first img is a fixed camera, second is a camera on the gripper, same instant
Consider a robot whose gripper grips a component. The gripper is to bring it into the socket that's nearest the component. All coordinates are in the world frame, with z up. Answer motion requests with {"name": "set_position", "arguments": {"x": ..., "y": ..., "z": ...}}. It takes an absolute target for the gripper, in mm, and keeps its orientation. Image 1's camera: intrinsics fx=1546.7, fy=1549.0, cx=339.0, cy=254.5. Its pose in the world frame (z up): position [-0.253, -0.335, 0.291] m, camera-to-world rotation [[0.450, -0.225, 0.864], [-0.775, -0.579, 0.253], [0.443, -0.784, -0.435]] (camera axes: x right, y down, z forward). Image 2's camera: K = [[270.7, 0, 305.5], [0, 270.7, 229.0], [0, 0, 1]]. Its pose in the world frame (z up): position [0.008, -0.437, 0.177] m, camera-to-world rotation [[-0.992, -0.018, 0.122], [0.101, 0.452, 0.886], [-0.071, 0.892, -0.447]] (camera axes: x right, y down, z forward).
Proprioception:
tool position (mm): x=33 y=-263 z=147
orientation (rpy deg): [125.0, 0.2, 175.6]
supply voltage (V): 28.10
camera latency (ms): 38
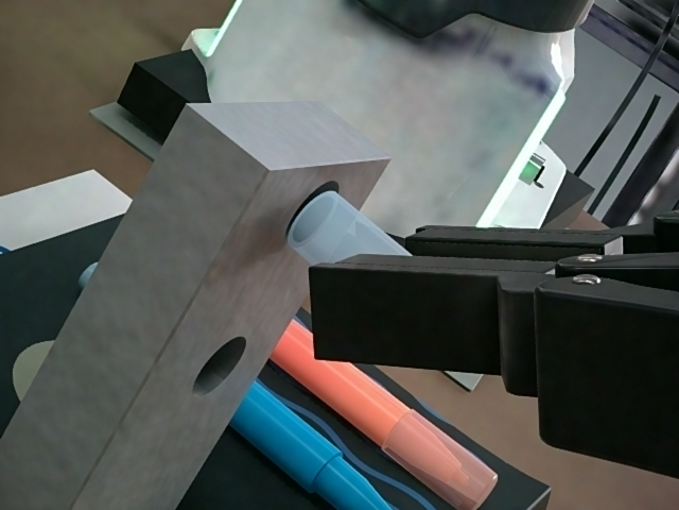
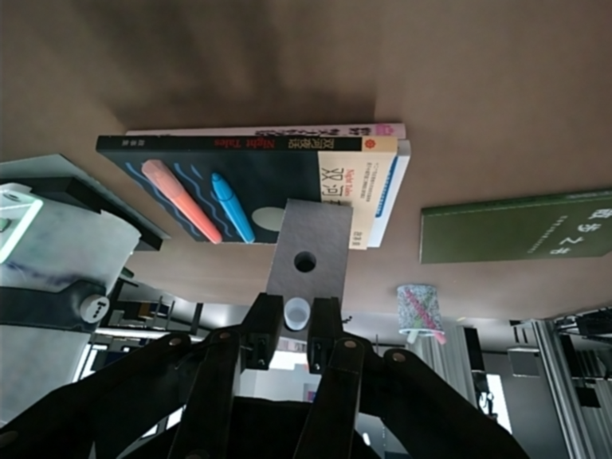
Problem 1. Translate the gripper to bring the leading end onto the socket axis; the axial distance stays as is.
{"name": "set_position", "arguments": {"x": 35, "y": -263, "z": 147}}
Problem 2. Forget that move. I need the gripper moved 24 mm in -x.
{"name": "set_position", "arguments": {"x": 9, "y": -263, "z": 147}}
